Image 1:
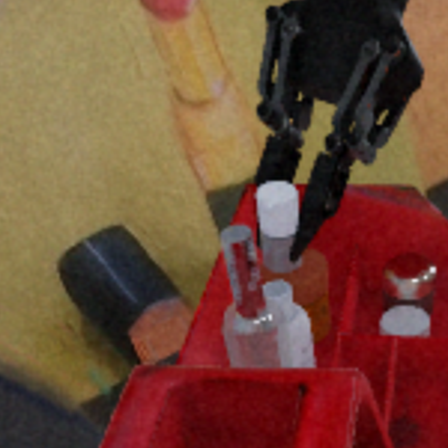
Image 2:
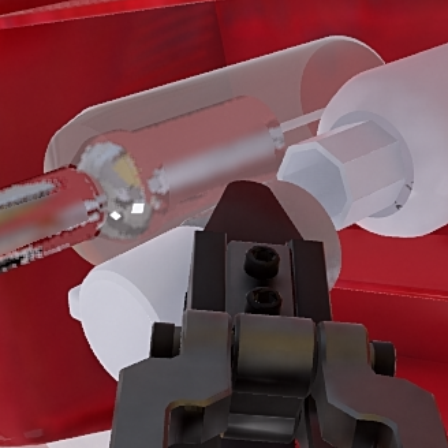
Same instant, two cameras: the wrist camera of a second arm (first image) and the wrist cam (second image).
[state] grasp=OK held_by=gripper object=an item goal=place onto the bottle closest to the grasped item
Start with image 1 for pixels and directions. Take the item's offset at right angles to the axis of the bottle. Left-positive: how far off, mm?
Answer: -7 mm

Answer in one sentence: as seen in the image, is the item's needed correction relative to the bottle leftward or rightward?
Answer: Its needed correction is leftward.

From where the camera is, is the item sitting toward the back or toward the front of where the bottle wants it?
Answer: back

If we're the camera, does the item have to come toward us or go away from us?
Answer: toward us

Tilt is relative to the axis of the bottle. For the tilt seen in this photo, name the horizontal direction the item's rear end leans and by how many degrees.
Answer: Right, 3°

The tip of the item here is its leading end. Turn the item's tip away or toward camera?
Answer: toward
